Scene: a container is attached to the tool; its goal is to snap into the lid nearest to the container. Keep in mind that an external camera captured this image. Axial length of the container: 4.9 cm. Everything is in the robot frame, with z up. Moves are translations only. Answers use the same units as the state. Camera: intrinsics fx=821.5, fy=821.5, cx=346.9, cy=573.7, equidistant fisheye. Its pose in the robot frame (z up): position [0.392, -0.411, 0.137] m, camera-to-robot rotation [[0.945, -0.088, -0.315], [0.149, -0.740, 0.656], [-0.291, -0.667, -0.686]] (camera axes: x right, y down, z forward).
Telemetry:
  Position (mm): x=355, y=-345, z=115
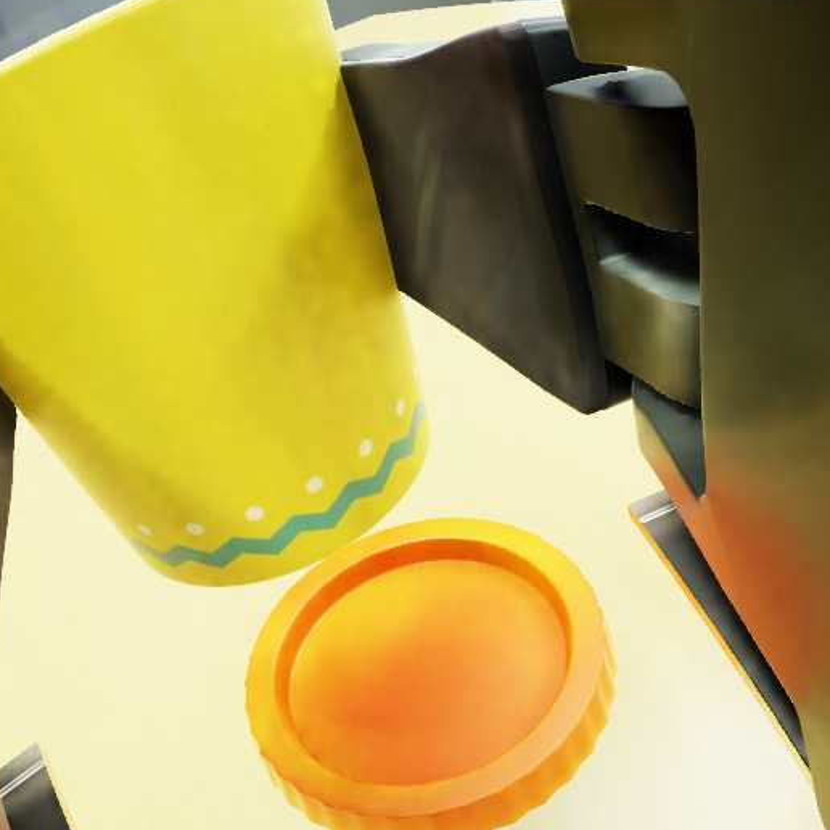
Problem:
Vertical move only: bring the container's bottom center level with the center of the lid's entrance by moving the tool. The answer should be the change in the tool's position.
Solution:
x=0, y=0, z=-31
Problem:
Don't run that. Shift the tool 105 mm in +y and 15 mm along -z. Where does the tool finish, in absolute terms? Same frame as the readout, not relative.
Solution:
x=355, y=-240, z=100
